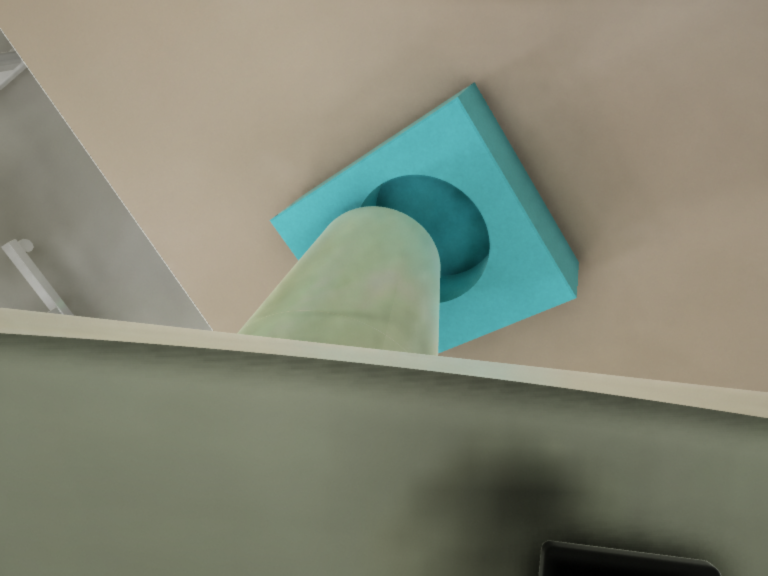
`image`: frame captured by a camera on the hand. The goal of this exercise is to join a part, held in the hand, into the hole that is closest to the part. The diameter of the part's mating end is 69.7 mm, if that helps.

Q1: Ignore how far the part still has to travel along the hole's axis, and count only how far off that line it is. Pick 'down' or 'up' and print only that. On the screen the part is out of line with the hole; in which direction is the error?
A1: down
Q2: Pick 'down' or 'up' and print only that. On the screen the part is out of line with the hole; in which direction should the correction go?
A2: up
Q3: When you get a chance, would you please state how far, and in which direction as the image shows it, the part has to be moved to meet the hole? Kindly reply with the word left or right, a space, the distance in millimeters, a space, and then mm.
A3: right 19 mm
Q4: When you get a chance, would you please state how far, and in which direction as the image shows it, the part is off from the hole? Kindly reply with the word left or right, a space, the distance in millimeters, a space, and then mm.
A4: left 19 mm
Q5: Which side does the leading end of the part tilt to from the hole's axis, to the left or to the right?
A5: Left
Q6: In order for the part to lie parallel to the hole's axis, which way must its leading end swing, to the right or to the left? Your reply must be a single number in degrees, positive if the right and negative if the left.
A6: 8
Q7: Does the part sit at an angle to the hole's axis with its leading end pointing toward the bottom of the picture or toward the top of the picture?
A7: Up
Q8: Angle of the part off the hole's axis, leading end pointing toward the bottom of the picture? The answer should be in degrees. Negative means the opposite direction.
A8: -2
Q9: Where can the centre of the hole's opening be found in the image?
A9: (419, 242)
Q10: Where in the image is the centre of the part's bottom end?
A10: (378, 263)
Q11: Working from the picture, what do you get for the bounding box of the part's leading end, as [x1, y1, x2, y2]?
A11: [318, 205, 439, 314]
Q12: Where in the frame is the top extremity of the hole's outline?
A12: (422, 175)
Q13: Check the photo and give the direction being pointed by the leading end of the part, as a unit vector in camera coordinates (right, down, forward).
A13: [0.17, -0.50, 0.85]
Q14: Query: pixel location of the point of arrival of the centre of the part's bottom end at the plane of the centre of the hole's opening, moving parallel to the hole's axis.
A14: (385, 253)
